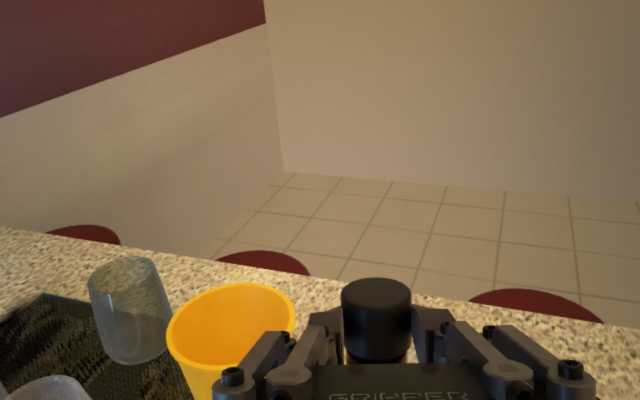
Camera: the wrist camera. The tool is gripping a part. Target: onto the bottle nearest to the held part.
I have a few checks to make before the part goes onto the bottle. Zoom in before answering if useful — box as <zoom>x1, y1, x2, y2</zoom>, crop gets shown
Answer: <zoom>300, 260, 440, 400</zoom>
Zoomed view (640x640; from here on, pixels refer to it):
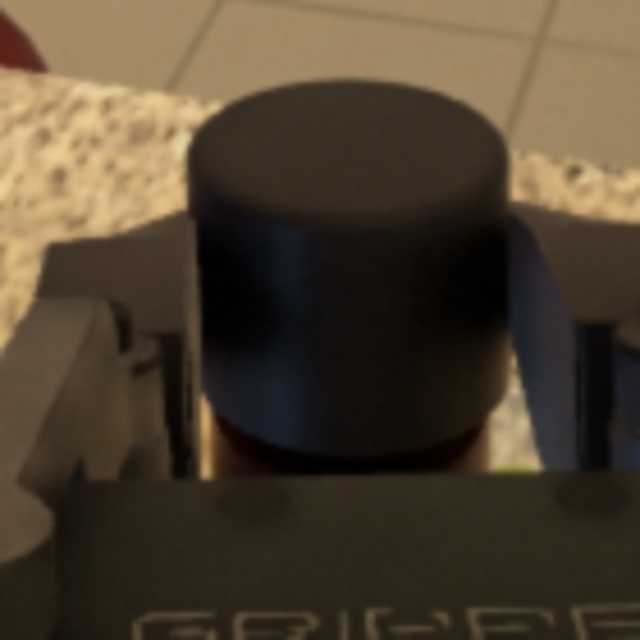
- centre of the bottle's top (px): [348, 382]
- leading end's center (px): [351, 364]
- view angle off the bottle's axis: 47 deg
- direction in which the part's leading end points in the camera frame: [0.05, 0.96, 0.27]
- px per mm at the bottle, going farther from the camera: 7.1
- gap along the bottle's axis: 4.2 mm
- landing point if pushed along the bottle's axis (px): [352, 396]
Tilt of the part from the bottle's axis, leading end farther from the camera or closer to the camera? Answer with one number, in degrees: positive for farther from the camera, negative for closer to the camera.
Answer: -11
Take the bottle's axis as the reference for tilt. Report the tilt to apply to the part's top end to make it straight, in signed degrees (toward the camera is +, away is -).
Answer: +11°
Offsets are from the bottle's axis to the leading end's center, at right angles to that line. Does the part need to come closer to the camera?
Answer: No.
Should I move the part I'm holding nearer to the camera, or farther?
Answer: I should move it farther.
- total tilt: 11 deg
